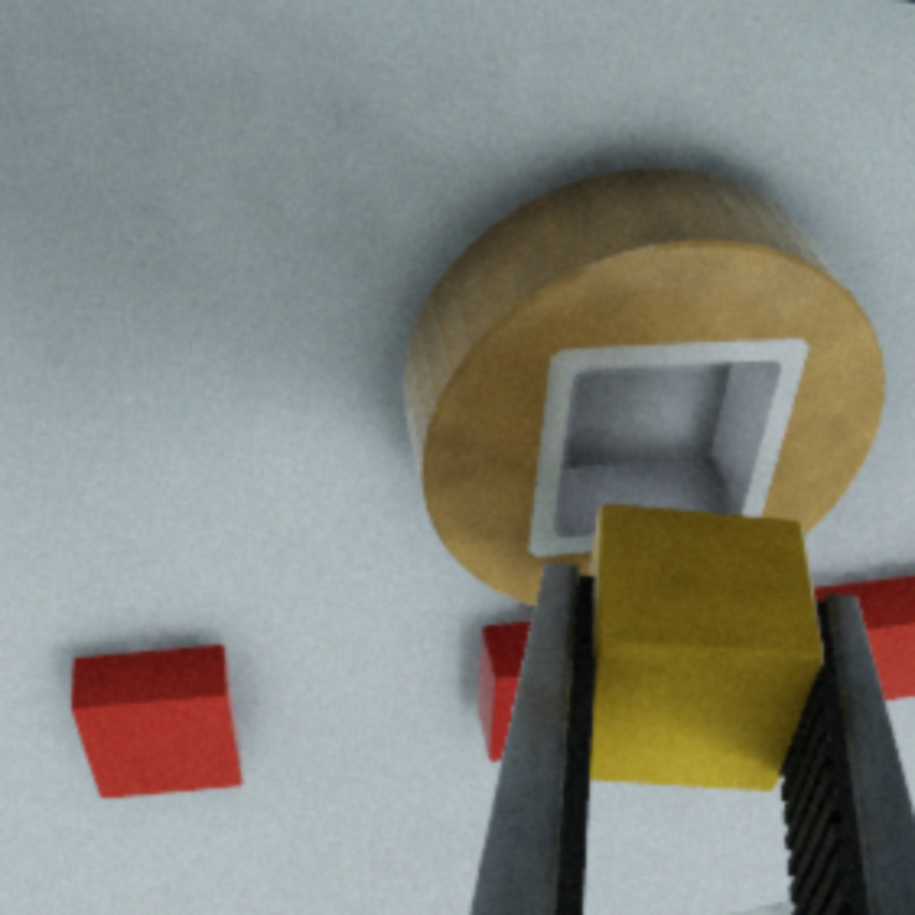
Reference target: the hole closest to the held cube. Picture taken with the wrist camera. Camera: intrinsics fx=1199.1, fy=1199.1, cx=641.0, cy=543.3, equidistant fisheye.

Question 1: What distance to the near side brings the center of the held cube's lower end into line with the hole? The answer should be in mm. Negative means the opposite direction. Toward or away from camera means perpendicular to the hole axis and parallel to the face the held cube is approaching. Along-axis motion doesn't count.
10
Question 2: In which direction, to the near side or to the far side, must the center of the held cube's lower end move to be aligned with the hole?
Near side
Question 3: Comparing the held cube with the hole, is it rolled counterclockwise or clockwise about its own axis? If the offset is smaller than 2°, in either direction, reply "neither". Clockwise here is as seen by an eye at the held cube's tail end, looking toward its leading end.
neither
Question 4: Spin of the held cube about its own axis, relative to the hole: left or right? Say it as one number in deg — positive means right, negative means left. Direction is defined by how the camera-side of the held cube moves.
-1
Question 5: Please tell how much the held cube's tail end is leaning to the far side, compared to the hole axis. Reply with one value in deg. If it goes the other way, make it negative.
-8
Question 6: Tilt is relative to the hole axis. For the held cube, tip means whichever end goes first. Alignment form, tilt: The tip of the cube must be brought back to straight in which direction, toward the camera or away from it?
The tip must be brought back 8° toward the camera.
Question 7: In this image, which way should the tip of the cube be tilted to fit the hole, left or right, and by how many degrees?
Left, 13 degrees
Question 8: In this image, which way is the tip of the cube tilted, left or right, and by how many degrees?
Right, 13 degrees
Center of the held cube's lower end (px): [686, 582]
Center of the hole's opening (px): [664, 451]
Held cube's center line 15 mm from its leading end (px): [690, 658]
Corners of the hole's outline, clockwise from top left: [573, 370], [783, 360], [740, 521], [552, 538]
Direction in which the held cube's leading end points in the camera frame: [-0.01, -0.68, 0.73]
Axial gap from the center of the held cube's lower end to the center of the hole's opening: 17 mm
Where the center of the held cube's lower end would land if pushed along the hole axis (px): [654, 504]
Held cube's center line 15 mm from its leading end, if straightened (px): [718, 659]
